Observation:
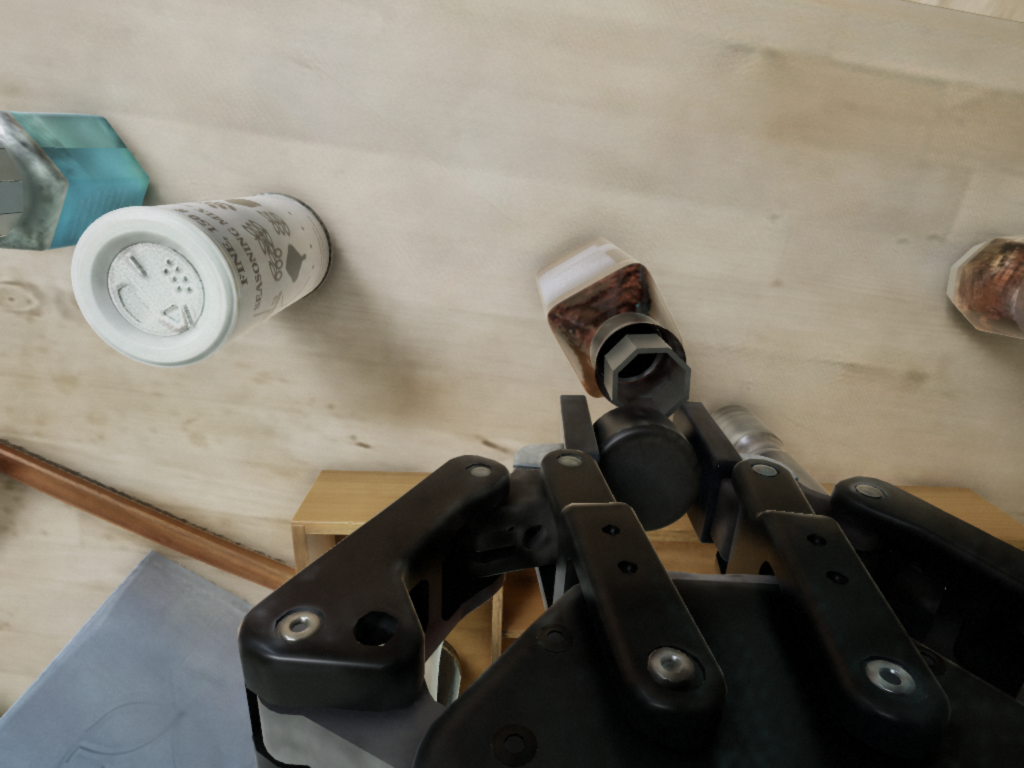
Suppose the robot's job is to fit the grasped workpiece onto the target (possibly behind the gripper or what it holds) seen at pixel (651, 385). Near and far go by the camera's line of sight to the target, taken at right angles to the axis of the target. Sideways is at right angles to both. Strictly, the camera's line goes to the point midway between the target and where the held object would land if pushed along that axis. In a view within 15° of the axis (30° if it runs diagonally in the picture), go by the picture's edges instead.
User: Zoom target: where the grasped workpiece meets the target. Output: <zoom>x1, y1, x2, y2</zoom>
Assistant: <zoom>450, 270, 750, 570</zoom>
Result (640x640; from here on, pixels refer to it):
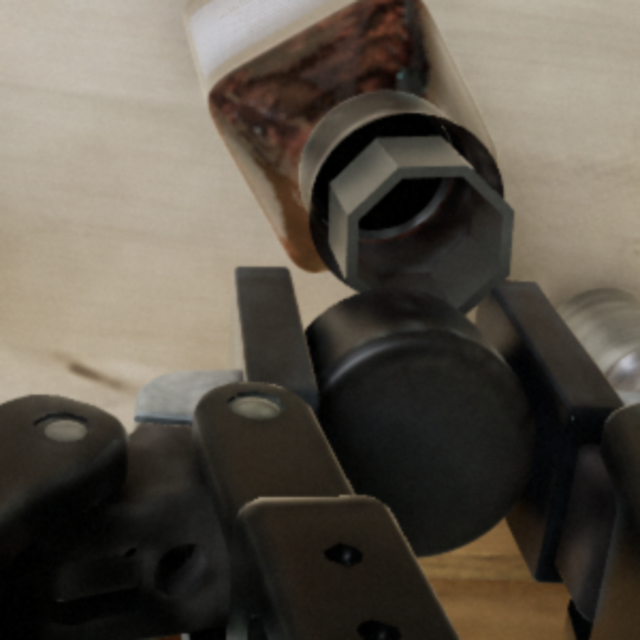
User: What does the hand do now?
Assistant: Tilt the grasped workpiece's tail end 4.8° farther from the camera, pivoting on its leading end. Shift the grasped workpiece 13.2 mm right and 12.0 mm closer to the camera. Then guide it straight on.
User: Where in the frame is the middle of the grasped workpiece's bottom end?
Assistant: (388,390)
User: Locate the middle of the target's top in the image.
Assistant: (430,245)
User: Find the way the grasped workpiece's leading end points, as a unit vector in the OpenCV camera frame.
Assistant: [0.01, -0.25, 0.97]
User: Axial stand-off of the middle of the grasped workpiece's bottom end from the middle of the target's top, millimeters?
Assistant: 5.8 mm
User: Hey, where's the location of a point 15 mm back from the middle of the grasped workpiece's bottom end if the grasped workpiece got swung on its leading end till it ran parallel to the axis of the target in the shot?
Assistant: (414,449)
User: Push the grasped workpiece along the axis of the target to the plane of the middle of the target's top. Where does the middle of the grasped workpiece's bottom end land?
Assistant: (378,370)
